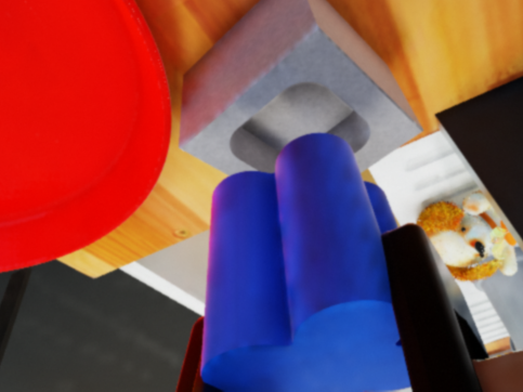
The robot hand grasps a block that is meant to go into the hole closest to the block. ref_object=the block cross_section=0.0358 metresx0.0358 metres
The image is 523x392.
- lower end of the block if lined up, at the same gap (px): (320, 219)
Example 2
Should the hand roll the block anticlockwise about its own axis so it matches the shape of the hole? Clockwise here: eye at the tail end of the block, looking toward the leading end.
yes
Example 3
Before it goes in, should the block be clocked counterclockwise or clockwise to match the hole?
counterclockwise
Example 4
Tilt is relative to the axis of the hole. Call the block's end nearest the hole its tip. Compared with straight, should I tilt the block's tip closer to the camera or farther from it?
Closer to the camera.
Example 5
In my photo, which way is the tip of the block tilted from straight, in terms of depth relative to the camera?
Away from the camera
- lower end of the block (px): (302, 202)
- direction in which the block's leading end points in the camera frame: [-0.11, -0.61, 0.79]
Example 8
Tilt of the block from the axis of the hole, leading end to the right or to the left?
right
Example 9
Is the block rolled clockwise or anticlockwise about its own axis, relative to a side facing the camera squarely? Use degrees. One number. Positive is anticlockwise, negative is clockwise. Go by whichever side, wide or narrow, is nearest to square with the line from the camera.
25
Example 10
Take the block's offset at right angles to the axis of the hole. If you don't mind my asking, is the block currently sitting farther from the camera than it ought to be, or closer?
closer
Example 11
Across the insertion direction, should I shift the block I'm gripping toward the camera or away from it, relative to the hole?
I should shift it away from the camera.
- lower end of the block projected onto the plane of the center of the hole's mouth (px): (285, 121)
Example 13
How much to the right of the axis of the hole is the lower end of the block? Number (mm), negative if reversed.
-3.5
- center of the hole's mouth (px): (301, 140)
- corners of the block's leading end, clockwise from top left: (195, 193), (330, 117), (398, 209), (281, 265)
